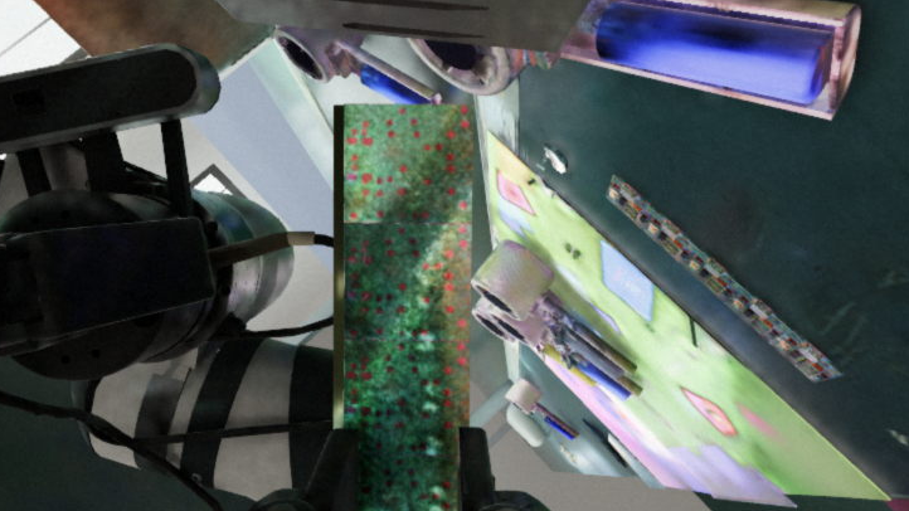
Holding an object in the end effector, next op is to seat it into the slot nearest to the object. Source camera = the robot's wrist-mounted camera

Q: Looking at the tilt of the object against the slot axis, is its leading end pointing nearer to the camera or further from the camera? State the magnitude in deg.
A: 1° nearer
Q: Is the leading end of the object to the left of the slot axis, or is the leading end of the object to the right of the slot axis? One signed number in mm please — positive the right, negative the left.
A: -0.5
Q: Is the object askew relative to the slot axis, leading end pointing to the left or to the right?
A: left
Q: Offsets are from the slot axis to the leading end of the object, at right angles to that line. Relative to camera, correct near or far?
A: Far
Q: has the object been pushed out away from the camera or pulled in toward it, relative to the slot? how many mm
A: pulled in toward the camera, 3.0 mm
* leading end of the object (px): (403, 105)
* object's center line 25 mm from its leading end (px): (402, 209)
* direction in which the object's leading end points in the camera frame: [0.01, -1.00, -0.06]
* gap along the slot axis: 18.4 mm
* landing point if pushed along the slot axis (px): (411, 28)
